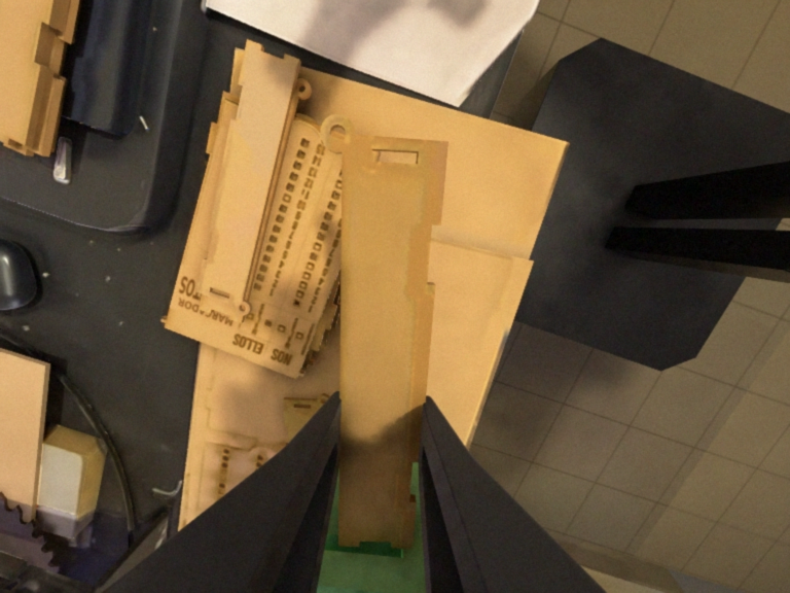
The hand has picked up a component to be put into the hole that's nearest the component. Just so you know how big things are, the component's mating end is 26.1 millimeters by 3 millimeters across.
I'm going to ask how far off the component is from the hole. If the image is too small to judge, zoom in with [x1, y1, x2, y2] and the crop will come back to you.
[240, 283, 550, 593]
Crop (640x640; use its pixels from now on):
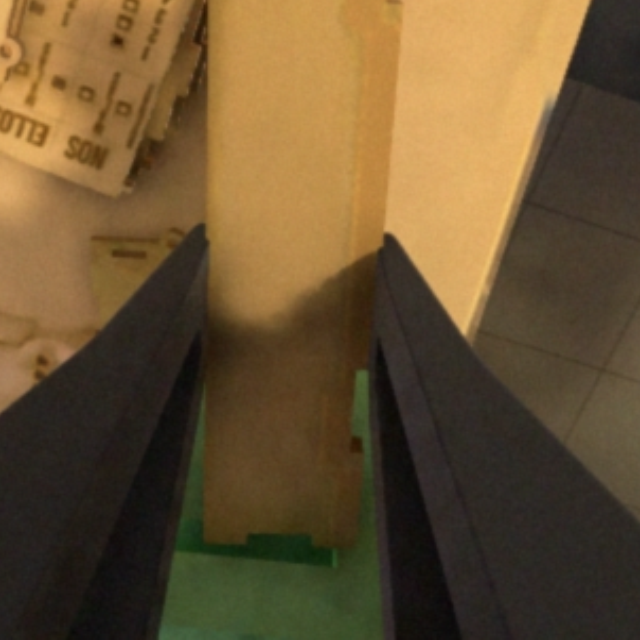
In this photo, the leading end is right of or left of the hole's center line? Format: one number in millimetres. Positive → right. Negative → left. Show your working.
Leading end at (279, 536), hole at (252, 541)
Gap along the axis ≈ 1.5 mm
Pushed straight in, it lands at (279, 543)
Its miss has a component of 26.6 px right
Scale that way ≈ 5.84 px/mm
Offset = 26.6 / 5.84 = 4.6 mm
Answer: 4.6
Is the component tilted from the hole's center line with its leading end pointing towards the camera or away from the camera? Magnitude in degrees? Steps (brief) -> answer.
Leading end at (279, 536)
50 mm back along its center line: (292, 282)
If it were straight, that would be at (293, 278)
The difference has a component of 3.8 px towards the camera
At about 4.04 px/mm, that's 3.8 / 4.04 = 0.9 mm
Its tail end leans asin(0.9 / 50) = 1° that way, so its leading end points away from the camera
Answer: Away, 1 degree
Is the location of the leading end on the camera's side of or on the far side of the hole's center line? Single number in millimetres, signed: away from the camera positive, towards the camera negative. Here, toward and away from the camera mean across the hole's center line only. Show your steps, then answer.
Leading end at (279, 536), hole at (252, 541)
Gap along the axis ≈ 1.5 mm
Pushed straight in, it lands at (279, 543)
Its miss has a component of 2.0 px towards the camera
Scale that way ≈ 5.91 px/mm
Offset = 2.0 / 5.91 = 0.3 mm
Answer: -0.3
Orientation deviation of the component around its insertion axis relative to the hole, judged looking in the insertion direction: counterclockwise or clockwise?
counterclockwise
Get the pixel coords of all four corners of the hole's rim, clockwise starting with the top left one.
(174, 516), (337, 532), (336, 567), (164, 550)
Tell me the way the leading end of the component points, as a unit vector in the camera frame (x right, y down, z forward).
[-0.05, 0.97, 0.25]
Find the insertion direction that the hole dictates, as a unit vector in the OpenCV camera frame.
[-0.06, 0.97, 0.23]
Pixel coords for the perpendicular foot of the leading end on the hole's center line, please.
(252, 534)
